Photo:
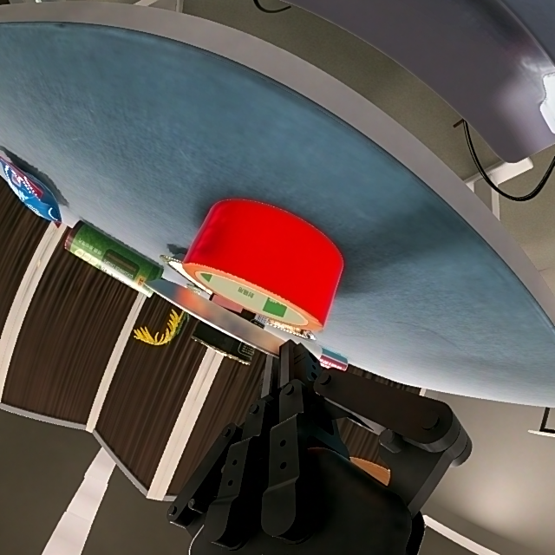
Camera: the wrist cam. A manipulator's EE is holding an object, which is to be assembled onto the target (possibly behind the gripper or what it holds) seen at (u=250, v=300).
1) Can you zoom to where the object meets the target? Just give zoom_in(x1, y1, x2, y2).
zoom_in(110, 170, 370, 430)
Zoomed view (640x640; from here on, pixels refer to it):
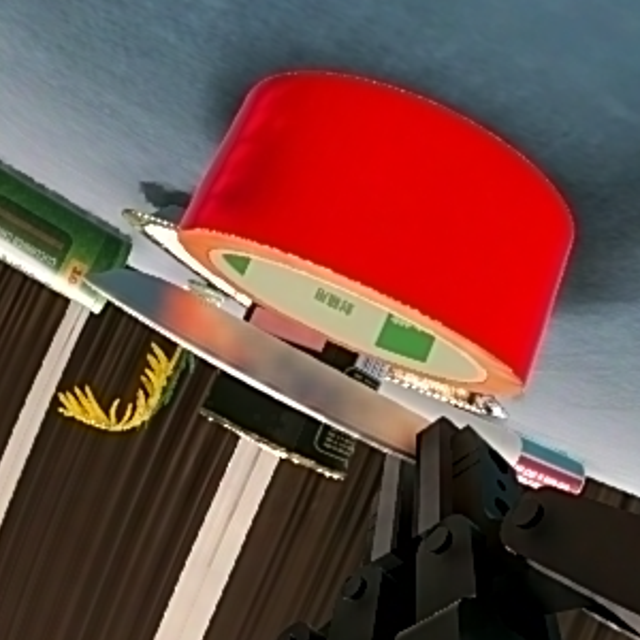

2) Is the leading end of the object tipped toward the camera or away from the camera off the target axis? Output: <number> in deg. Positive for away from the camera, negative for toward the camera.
-3.4

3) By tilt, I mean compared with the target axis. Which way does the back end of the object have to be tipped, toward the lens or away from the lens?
Toward the lens

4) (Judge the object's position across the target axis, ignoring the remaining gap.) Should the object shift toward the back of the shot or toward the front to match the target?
Toward the front

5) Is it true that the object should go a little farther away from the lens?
No
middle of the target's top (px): [344, 322]
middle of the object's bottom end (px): [308, 359]
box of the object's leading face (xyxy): [147, 268, 472, 443]
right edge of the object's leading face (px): [467, 441]
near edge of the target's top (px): [364, 285]
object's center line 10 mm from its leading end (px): [292, 388]
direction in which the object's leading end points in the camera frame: [0.45, -0.86, 0.22]
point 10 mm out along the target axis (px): [329, 355]
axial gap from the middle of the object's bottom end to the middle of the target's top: 10.9 mm
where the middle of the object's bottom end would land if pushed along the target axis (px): [322, 327]
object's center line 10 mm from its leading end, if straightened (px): [294, 389]
